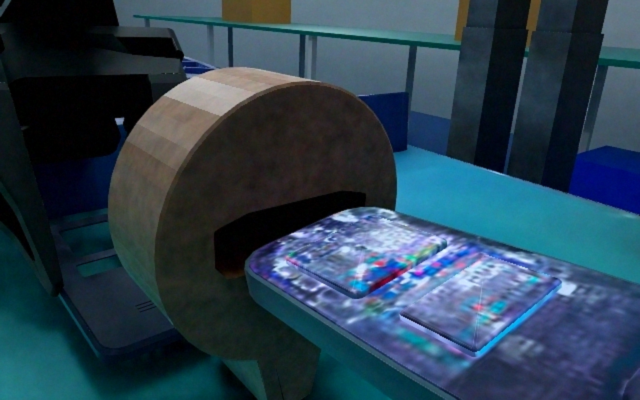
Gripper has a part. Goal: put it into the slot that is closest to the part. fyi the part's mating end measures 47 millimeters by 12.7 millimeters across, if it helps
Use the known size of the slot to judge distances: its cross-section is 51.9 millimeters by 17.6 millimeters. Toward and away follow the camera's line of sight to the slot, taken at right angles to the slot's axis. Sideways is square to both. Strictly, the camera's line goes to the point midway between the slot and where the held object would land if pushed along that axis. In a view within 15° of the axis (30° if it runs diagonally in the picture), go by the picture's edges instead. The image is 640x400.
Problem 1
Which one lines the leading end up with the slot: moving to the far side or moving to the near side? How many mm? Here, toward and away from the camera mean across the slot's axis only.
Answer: 1 mm to the near side

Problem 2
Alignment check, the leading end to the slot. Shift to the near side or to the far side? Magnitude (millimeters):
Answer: 1 mm to the near side

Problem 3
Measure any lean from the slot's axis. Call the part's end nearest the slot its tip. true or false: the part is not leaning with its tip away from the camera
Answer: false

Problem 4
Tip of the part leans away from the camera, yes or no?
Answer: Yes

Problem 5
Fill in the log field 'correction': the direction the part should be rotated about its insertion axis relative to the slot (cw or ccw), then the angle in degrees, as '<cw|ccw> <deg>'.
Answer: cw 8.3

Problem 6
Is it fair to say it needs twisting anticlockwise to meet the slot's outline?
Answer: No

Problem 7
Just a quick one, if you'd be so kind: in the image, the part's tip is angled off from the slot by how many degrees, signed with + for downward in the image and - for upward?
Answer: +4.2°

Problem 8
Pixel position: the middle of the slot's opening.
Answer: x=297, y=230

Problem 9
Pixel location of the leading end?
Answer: x=303, y=241

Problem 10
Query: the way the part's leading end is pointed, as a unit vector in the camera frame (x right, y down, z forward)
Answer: [-0.62, -0.21, 0.75]

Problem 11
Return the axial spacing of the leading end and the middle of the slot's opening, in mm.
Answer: 3

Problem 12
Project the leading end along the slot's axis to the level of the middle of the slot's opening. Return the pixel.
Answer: x=296, y=238

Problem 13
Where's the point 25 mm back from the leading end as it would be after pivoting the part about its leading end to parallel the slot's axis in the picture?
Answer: x=365, y=278

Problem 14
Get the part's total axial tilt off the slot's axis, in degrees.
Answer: 5.7
